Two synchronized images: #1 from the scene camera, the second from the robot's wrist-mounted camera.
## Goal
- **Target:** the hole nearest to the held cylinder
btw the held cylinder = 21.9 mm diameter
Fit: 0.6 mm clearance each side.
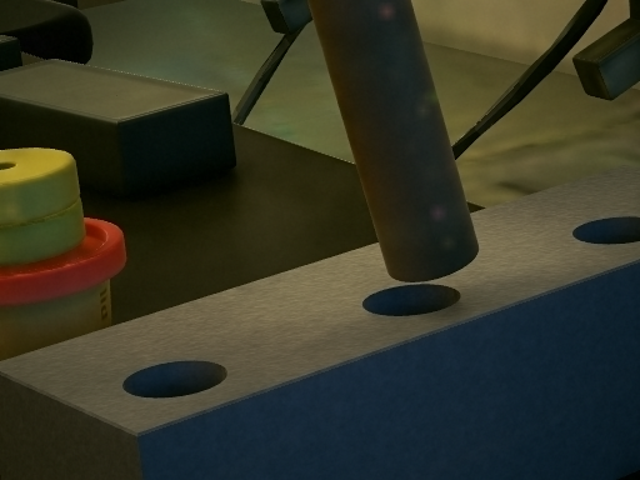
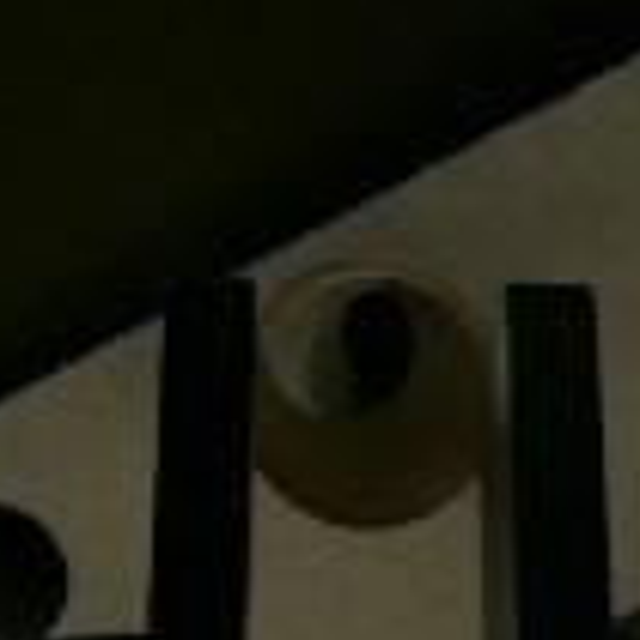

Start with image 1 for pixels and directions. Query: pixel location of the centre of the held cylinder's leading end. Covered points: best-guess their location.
(433, 259)

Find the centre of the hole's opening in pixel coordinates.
(411, 299)

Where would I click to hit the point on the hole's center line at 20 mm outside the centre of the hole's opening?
(403, 218)

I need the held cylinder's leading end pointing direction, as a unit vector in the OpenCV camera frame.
[0.27, 0.88, 0.40]

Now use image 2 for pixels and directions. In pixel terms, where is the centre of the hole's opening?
(389, 372)

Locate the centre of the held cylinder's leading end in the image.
(339, 344)

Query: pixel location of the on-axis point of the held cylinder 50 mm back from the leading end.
(354, 369)

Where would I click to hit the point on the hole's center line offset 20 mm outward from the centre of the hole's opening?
(369, 400)

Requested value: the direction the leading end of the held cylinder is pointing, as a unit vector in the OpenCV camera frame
[-0.04, -0.01, 1.00]

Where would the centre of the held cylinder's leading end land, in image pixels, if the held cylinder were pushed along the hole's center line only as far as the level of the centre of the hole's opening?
(351, 331)

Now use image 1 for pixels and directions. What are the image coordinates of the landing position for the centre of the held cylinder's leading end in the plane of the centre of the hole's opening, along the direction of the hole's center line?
(437, 303)

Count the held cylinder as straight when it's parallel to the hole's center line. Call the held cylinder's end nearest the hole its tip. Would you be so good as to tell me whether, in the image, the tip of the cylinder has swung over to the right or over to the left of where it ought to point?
It has swung 10° over to the right.

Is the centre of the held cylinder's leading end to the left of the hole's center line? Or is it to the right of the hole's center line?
Right

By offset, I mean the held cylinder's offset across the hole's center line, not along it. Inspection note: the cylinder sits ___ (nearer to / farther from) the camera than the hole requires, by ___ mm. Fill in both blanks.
Nearer to, 5 mm

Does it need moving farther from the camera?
Yes.

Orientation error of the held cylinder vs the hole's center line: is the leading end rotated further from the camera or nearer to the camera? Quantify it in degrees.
Further, 8°

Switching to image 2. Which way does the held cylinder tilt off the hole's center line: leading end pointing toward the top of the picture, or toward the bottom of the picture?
Down

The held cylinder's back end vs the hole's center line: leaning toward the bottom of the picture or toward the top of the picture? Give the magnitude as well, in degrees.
Up, 6°
